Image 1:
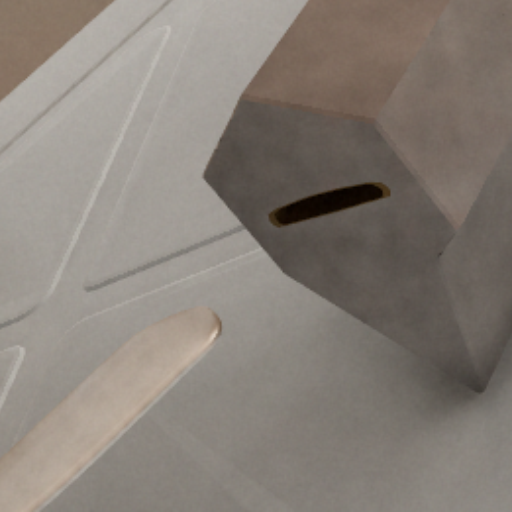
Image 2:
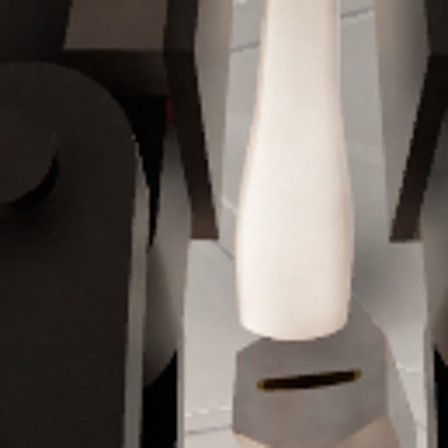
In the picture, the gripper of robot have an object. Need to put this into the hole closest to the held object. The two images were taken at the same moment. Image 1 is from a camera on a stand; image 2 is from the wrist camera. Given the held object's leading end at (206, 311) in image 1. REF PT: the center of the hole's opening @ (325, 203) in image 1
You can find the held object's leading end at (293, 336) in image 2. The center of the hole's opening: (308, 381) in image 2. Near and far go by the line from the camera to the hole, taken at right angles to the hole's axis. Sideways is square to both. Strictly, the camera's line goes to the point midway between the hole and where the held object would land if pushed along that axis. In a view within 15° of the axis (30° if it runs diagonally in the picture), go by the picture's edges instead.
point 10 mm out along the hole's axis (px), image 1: (288, 263)
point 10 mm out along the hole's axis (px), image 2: (294, 352)
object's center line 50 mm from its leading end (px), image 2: (290, 159)
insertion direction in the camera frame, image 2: [0.18, 0.65, 0.74]
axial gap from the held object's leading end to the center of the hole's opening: 2.07 cm
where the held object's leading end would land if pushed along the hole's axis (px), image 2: (322, 399)
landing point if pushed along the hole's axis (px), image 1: (289, 183)
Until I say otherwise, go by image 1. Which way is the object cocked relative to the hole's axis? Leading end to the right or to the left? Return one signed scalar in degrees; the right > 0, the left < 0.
14
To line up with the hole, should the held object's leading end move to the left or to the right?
right
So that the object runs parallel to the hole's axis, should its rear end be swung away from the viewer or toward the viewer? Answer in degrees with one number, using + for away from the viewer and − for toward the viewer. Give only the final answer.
-8
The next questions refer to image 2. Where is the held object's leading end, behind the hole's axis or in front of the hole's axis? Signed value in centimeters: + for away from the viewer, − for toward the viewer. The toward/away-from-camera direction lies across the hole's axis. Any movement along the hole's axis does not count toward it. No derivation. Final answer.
-0.47
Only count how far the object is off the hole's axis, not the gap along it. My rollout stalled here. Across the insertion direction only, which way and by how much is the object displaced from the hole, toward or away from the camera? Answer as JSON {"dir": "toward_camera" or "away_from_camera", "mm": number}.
{"dir": "toward_camera", "mm": 4.7}
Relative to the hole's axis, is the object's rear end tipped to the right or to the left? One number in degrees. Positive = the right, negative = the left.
9
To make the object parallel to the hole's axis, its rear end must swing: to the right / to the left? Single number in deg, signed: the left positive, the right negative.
9
